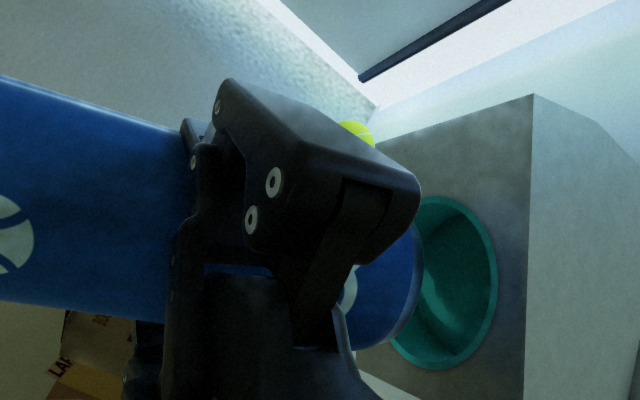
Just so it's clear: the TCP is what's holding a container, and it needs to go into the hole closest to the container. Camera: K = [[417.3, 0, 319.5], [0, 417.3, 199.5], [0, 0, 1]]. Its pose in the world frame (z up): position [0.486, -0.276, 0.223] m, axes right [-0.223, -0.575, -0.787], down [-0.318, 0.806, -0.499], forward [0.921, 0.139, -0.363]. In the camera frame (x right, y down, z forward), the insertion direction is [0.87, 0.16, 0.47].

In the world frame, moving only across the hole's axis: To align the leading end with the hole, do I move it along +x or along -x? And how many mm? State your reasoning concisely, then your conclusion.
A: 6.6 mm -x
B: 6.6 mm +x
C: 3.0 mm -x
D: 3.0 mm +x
Move down in the image ≈ -0.4 mm, along [-0.44, 0.83, -0.35]
Move farther from the camera ≈ -3.6 mm, along [0.88, 0.48, 0.02]
x: -0.4 × -0.44 + -3.6 × 0.88 = -3.0 mm
So: C
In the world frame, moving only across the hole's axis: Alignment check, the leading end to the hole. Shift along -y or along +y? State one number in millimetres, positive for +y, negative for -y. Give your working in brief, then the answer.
Move down in the image ≈ -0.4 mm, along [-0.44, 0.83, -0.35]
Move farther from the camera ≈ -3.6 mm, along [0.88, 0.48, 0.02]
y: -0.4 × 0.83 + -3.6 × 0.48 = -2.1 mm
So: -2.1
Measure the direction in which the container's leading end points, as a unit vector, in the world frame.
[0.06, -0.25, -0.97]
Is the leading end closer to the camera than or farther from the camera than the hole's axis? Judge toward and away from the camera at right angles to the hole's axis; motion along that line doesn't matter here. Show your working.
Leading end at (383, 275), hole at (425, 278)
Gap along the axis ≈ 23.3 mm
Pushed straight in, it lands at (420, 279)
Its miss has a component of 5.0 px farther from the camera
Scale that way ≈ 1.41 px/mm
Offset = 5.0 / 1.41 = 3.5 mm
So: Farther
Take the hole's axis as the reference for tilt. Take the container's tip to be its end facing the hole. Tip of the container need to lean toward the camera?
No
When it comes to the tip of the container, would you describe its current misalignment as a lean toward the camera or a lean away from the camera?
Toward
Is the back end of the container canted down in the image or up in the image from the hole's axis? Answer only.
Up
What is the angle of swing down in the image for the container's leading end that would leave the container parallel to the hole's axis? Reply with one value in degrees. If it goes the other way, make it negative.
-6
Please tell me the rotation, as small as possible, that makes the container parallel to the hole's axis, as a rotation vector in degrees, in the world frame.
[-3, -7, 2]
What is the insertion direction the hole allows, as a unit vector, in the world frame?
[0.19, -0.30, -0.93]
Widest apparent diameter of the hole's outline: 159 px
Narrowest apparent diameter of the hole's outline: 113 px
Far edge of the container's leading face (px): (352, 273)
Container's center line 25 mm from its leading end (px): (338, 265)
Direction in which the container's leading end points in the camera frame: [0.89, 0.26, 0.37]
